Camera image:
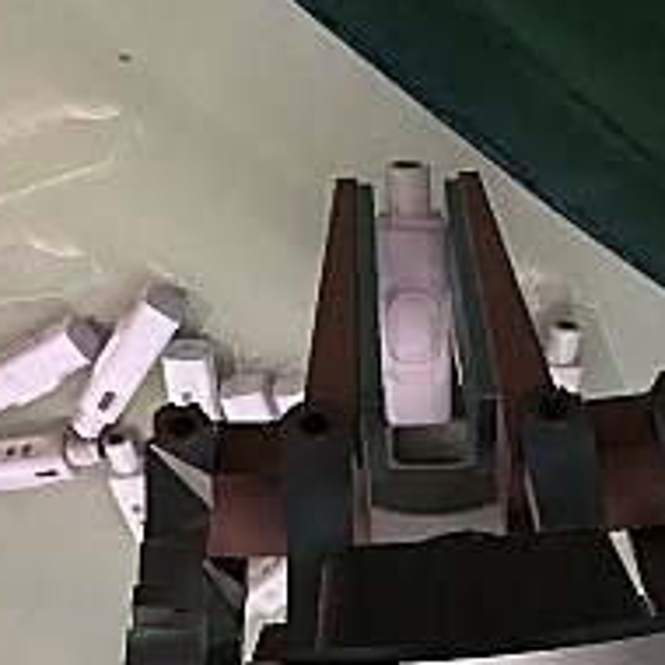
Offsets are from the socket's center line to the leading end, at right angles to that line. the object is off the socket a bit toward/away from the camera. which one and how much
away, 5.6 mm
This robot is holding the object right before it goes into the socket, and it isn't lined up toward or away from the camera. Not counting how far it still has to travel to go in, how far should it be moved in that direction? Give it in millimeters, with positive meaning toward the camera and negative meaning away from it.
+5.6 mm
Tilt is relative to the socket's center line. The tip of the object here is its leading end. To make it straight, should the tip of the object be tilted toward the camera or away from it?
The tip should be tilted 2.3° away from the camera.
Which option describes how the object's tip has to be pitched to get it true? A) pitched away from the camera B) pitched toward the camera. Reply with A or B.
A
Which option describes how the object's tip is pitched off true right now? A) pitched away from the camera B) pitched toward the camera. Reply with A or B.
B
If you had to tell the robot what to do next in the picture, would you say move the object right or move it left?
I'd say move it right.
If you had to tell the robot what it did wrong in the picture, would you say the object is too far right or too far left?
I'd say it's too far left.
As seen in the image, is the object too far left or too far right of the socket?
Too far left
